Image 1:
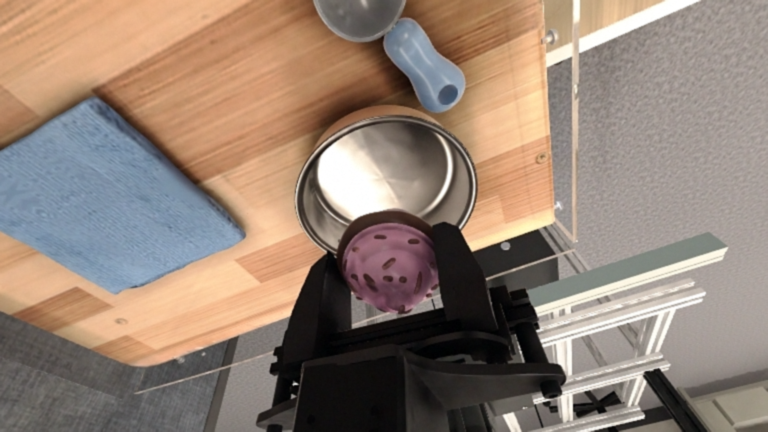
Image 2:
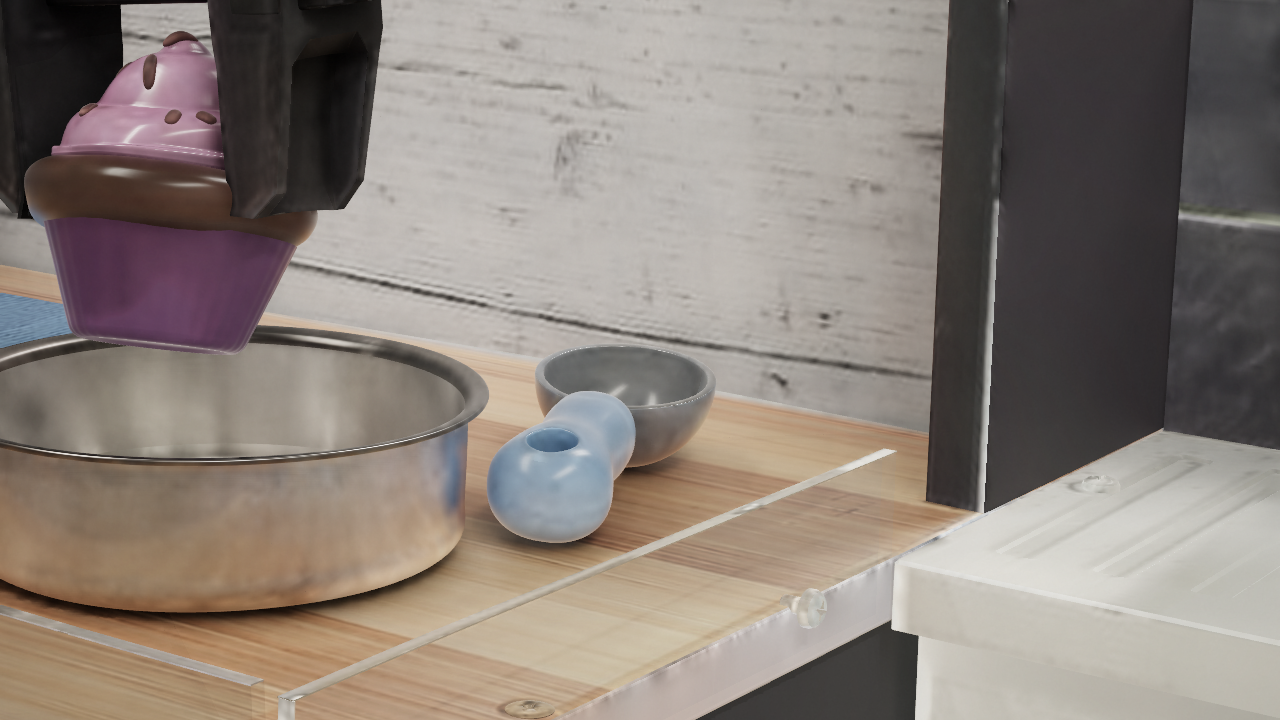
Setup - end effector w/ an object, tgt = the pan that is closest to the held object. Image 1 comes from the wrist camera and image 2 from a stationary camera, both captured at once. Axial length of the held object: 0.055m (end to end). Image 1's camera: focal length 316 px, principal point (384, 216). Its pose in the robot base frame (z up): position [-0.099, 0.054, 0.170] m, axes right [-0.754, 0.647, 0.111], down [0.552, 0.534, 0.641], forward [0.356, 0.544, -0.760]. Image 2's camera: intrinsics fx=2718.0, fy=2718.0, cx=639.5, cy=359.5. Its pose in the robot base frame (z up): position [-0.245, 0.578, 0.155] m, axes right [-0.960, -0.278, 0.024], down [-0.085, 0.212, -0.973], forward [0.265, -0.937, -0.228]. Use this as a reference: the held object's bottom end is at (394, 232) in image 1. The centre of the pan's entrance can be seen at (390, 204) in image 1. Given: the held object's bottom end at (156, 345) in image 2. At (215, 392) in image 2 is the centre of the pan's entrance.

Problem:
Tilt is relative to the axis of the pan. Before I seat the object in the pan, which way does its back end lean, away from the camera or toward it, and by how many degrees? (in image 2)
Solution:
Away from the camera, by 15.6 degrees.
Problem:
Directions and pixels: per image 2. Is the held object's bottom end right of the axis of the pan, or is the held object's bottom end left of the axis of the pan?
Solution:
left
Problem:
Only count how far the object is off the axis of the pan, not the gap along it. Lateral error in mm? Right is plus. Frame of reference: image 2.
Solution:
-10 mm
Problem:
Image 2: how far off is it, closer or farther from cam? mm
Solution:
closer, 6 mm
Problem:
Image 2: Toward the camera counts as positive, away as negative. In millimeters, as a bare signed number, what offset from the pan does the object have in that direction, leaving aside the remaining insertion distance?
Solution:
6
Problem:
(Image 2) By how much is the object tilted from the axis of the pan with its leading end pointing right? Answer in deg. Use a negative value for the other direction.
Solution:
-7.3
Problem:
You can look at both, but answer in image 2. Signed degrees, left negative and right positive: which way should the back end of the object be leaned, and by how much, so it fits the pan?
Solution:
-7.3°
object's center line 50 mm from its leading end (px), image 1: (388, 294)
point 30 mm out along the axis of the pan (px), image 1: (398, 243)
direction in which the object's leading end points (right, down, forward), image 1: [0.09, -0.45, 0.89]
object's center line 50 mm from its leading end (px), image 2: (189, 64)
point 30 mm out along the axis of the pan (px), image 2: (213, 227)
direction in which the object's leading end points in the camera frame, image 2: [-0.10, 0.99, -0.06]
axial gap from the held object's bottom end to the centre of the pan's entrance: 10 mm
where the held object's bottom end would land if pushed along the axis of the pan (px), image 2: (157, 401)
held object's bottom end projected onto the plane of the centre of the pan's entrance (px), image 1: (392, 220)
